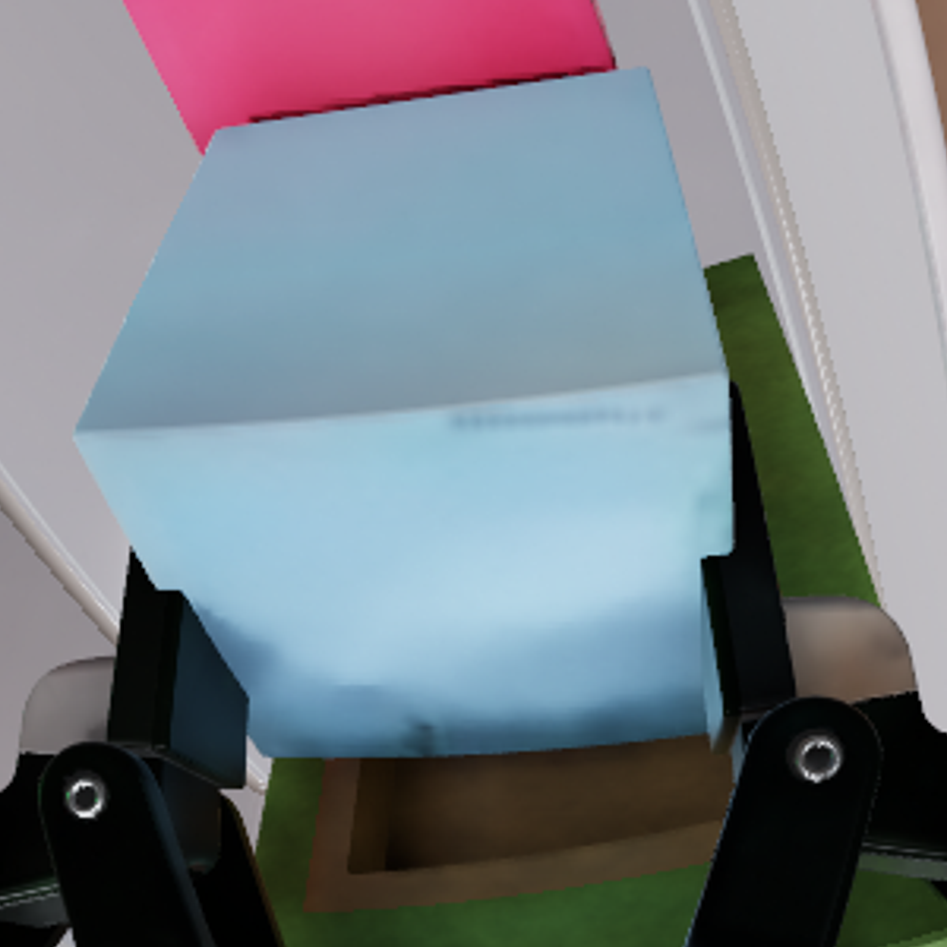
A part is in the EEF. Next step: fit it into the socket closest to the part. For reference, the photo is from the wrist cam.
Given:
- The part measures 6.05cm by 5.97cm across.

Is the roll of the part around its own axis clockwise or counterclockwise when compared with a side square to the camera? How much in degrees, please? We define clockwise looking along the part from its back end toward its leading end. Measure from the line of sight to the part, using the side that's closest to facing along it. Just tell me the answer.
12° clockwise
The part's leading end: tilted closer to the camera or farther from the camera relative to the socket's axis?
farther
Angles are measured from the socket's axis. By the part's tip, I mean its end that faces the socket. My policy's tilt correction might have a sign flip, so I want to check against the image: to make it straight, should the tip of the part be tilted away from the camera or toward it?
The tip should be tilted toward the camera.
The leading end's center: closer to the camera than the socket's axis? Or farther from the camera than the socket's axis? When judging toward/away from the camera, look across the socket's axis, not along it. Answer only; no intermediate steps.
farther
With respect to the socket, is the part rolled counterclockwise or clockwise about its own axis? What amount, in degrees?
1° clockwise
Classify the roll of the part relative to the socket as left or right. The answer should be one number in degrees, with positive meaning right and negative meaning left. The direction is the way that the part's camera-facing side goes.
-1
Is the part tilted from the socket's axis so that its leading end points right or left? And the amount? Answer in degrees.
8° left
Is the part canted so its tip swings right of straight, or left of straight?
Left
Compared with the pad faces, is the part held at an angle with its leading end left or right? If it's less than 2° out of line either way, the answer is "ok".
ok
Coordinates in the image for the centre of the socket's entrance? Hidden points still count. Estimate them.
(551, 677)
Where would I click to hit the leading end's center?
(495, 572)
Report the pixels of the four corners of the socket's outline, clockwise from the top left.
(384, 571), (718, 491), (783, 804), (346, 875)
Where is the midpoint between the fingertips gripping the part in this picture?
(448, 428)
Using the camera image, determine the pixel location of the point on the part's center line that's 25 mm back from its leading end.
(464, 453)
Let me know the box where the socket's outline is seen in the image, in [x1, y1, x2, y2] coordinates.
[346, 491, 783, 875]
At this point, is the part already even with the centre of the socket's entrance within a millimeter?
no
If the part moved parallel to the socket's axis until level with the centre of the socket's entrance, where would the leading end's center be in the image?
(541, 659)
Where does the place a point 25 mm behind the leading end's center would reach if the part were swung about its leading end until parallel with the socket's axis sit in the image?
(433, 450)
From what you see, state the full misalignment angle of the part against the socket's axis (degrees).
11
